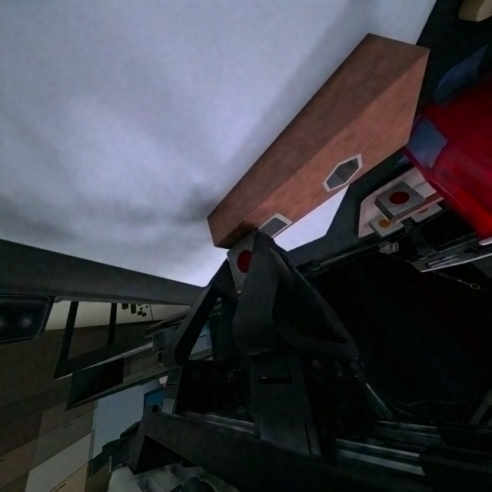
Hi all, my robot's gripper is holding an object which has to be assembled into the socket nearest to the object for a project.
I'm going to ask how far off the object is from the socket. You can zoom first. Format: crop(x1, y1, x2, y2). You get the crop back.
crop(200, 190, 320, 310)
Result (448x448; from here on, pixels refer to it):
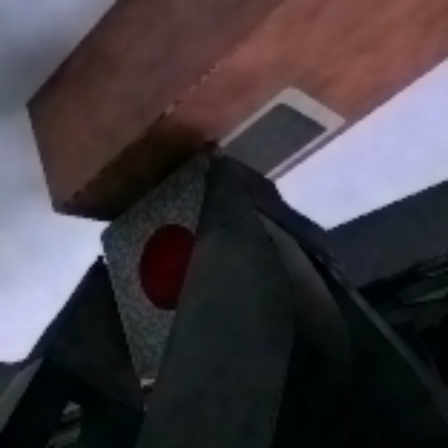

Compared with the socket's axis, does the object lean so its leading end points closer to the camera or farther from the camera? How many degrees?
closer, 1.8°

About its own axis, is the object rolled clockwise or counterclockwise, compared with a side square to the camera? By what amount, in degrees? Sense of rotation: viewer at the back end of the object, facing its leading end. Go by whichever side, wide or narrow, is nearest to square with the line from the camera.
counterclockwise, 33.3°

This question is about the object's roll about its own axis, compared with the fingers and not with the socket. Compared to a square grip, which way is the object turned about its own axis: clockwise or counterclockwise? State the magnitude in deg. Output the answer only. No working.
clockwise, 3.1°
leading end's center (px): (173, 199)
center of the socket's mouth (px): (243, 164)
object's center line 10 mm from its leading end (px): (187, 234)
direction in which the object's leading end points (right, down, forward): [-0.33, -0.84, 0.42]
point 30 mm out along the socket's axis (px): (293, 273)
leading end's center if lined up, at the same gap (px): (246, 171)
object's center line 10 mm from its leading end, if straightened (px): (187, 234)
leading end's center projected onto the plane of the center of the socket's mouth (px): (171, 191)
